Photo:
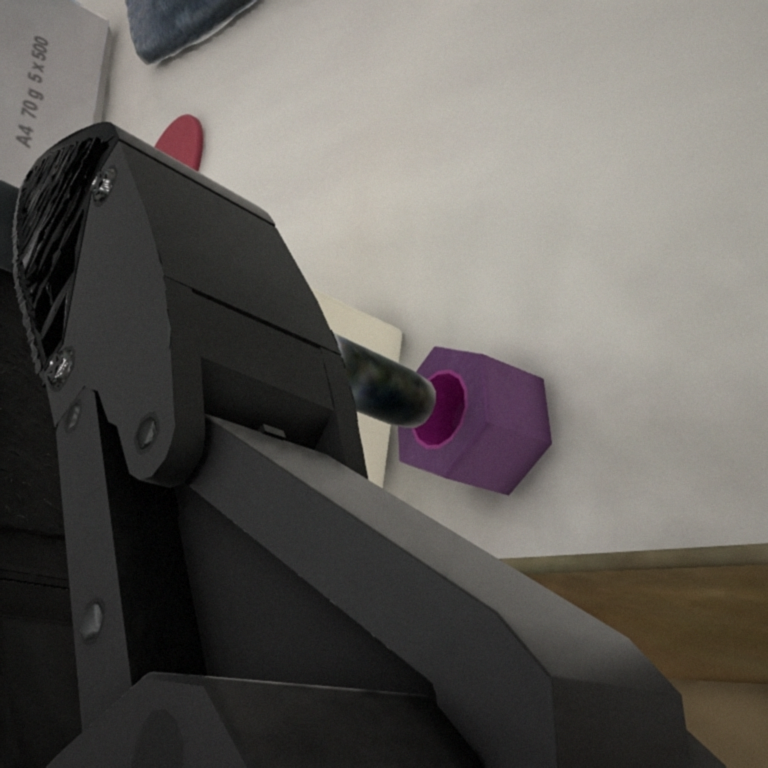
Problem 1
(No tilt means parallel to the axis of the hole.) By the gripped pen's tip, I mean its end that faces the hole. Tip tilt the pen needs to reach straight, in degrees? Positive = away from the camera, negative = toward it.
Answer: -6.6°
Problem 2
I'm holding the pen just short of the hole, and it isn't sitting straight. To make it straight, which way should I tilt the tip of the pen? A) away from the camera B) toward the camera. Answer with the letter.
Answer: B
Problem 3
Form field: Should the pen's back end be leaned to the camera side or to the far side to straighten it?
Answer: The back end should be leaned 6.6° to the far side.
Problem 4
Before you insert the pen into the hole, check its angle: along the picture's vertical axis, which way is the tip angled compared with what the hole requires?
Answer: Down
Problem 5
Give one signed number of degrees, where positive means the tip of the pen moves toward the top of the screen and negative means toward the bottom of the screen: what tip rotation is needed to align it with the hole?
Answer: 3.4
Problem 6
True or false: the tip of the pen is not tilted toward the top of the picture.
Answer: True
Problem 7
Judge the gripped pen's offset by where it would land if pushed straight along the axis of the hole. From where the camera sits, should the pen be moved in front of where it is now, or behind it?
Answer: behind
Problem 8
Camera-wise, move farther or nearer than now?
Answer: Farther
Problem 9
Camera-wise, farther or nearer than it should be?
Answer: Nearer
